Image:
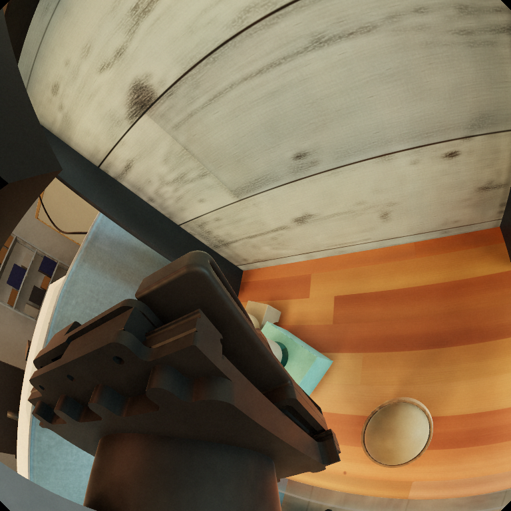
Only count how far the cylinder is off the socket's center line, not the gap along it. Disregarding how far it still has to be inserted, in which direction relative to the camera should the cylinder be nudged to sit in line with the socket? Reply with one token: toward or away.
toward
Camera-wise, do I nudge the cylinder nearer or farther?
nearer
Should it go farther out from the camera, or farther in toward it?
Farther in toward the camera, 3 mm.
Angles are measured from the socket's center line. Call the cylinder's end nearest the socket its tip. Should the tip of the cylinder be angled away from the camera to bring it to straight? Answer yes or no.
no
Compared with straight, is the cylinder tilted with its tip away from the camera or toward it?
It's tilted with its tip away from the camera.
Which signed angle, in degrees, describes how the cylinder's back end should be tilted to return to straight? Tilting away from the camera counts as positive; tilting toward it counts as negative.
+15.3°
